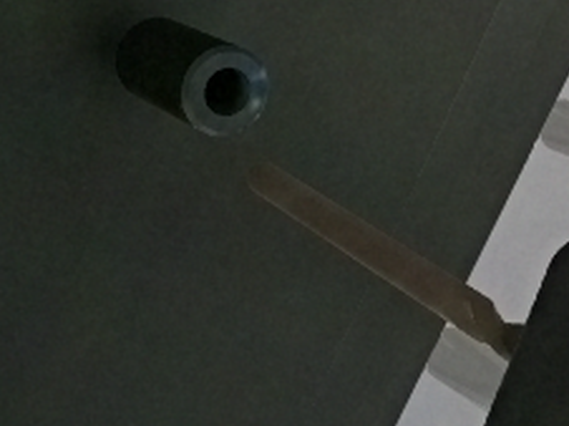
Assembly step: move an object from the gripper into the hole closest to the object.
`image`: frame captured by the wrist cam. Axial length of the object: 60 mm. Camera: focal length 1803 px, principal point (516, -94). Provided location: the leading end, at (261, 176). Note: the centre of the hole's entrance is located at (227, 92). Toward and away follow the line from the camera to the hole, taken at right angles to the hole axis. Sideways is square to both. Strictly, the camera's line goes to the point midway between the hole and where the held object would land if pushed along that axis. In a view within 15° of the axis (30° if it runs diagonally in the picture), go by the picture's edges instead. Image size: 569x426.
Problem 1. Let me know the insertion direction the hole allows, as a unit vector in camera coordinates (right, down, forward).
[-0.51, -0.09, 0.86]
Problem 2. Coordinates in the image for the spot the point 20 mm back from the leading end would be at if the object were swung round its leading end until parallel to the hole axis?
(391, 247)
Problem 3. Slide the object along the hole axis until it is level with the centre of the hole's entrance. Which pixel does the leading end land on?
(252, 171)
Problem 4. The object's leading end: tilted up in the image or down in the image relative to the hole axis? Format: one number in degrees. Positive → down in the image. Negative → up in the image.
-2
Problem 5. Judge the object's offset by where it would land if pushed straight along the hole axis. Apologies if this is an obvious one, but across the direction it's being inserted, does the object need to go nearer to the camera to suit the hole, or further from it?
nearer
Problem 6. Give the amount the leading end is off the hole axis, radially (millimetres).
6
